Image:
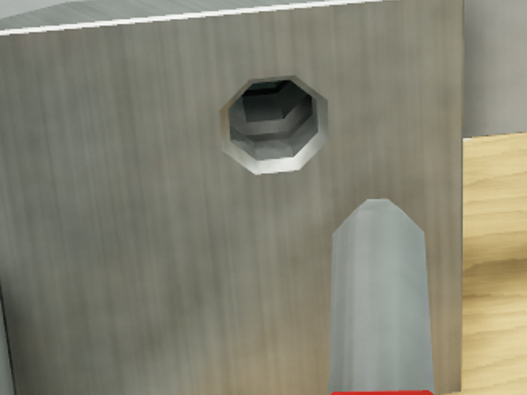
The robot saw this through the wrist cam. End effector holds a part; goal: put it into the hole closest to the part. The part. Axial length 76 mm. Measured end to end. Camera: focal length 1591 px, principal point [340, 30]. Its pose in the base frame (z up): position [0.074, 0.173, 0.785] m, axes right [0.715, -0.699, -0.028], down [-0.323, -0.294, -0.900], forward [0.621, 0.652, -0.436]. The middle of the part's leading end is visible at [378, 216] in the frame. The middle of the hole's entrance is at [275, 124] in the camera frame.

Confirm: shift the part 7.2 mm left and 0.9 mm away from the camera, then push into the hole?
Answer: Not yet. Swing the part's rear end 9° right, pivoting on its leading end. Then make that move, and push it straight in.
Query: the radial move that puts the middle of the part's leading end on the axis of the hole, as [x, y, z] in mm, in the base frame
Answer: [-5.6, 4.1, -2.3]
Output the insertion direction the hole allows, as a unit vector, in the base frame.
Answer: [0.59, 0.81, 0.01]
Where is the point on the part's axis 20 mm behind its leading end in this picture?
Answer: [380, 357]
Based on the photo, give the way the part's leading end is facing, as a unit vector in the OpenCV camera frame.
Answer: [0.01, -0.45, 0.89]
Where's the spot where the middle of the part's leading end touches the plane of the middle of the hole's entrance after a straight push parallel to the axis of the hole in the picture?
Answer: [340, 99]
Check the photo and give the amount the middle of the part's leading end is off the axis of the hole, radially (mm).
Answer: 7.3 mm
